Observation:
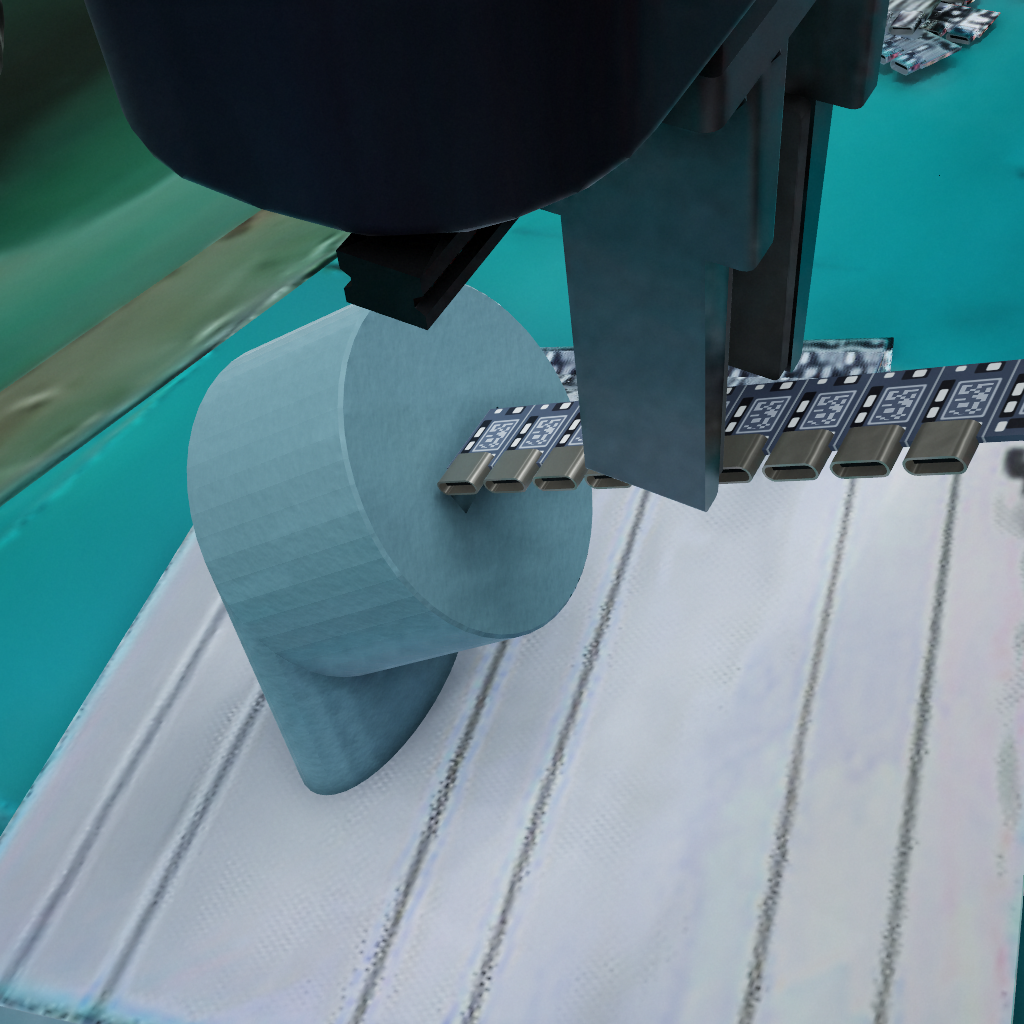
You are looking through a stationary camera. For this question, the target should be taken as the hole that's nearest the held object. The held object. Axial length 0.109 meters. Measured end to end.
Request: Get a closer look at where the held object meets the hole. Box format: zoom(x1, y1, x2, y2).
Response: zoom(220, 50, 830, 660)
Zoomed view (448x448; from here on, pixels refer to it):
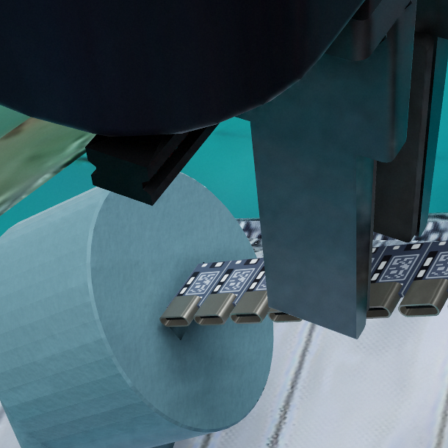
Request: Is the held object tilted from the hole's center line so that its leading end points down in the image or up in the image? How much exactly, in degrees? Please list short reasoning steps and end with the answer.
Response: Leading end at [178, 293]
50 mm back along its center line: [351, 279]
If it were straight, that would be at [355, 230]
The difference has a component of 43.9 px down in the image
At about 4.88 px/mm, that's 43.9 / 4.88 = 9.0 mm
Its back end leans asin(9.0 / 50) = 10° that way, so its leading end points up in the image
Final answer: Up, 10°
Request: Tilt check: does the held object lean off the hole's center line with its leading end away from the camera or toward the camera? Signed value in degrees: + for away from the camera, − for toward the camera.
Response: +7
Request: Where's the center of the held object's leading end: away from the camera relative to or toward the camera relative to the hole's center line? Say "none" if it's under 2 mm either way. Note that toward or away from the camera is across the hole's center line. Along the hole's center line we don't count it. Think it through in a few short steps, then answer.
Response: Leading end at [178, 293], hole at [189, 296]
Gap along the axis ≈ 1.9 mm
Pushed straight in, it lands at [172, 295]
Its miss has a component of 15.5 px toward the camera
Scale that way ≈ 2.67 px/mm
Offset = 15.5 / 2.67 = 5.8 mm
Final answer: Toward
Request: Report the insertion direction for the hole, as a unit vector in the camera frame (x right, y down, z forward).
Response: [-0.75, 0.23, 0.62]
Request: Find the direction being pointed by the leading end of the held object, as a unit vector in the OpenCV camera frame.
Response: [-0.73, 0.03, 0.69]
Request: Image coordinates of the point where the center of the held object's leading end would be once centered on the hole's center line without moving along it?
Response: [195, 294]
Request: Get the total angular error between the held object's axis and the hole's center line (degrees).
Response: 12°
